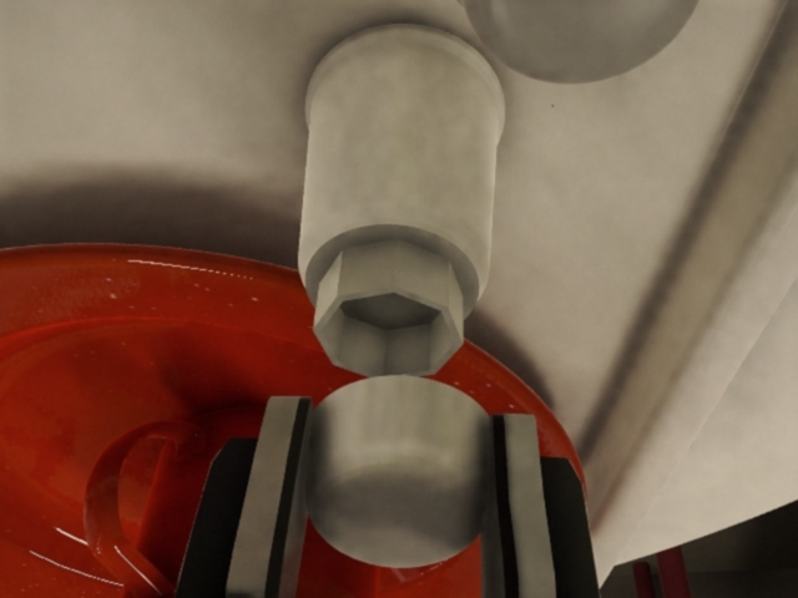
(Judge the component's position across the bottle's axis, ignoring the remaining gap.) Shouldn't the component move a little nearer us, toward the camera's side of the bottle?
Yes

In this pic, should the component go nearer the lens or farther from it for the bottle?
Nearer

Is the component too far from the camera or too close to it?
Too far from the camera, by 6.3 mm.

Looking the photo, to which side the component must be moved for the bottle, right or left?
Left

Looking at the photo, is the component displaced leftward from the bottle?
No

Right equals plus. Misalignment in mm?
3.4 mm

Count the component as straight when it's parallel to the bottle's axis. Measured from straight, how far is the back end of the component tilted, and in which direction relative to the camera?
9°, toward the camera

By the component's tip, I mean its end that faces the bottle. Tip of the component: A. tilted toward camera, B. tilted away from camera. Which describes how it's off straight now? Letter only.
B

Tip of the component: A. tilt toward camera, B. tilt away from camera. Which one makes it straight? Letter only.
A
